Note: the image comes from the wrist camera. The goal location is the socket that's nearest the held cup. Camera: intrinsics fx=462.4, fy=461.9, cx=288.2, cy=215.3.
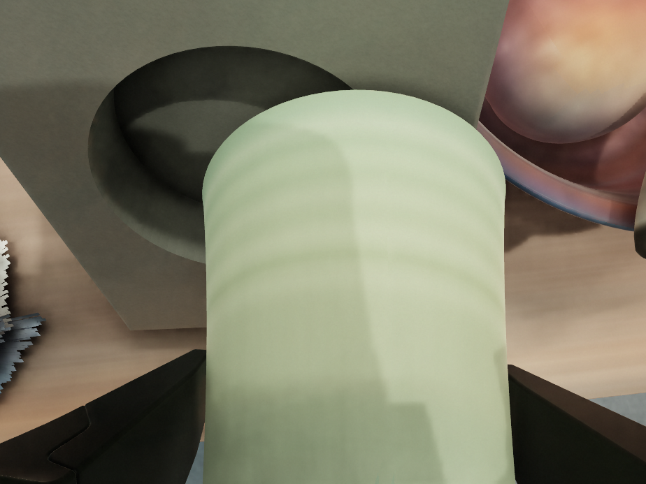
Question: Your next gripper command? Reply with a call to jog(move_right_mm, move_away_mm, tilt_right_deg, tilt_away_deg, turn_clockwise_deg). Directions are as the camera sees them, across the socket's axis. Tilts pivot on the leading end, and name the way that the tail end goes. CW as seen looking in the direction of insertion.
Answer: jog(-28.8, -6.0, 4, -1, 0)
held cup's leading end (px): (348, 212)
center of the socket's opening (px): (242, 184)
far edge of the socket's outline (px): (253, 269)
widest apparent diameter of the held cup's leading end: 300 px
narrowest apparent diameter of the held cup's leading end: 200 px
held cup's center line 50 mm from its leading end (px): (351, 396)
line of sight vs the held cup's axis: 49°
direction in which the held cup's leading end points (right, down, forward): [0.07, -0.76, 0.65]
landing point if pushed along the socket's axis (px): (346, 198)
